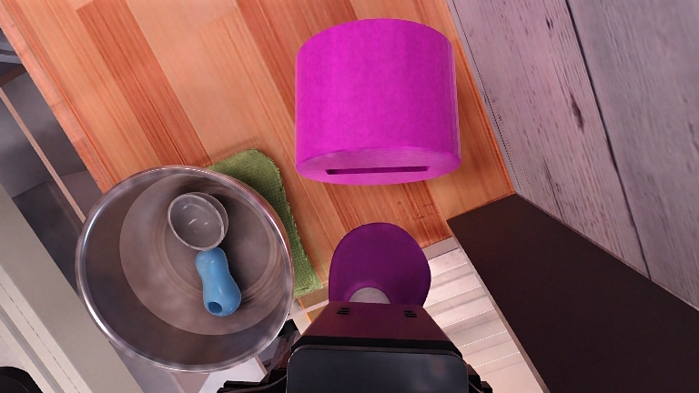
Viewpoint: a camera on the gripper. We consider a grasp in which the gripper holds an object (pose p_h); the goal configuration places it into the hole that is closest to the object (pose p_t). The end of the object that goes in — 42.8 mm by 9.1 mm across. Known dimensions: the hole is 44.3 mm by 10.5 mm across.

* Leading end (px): (379, 222)
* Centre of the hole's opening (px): (377, 170)
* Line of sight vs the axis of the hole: 77.4 degrees
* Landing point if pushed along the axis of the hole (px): (377, 172)
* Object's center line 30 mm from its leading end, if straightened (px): (381, 293)
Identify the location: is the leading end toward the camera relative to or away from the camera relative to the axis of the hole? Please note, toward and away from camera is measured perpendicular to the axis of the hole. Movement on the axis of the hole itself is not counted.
Away
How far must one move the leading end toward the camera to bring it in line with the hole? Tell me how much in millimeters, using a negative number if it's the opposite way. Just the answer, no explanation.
4.5
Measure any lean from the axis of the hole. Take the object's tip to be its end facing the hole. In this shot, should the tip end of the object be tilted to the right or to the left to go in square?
It should be tilted to the left.
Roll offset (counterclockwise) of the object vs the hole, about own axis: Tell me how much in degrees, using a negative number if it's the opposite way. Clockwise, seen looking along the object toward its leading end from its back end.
-0.1
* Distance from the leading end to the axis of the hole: 4.5 mm
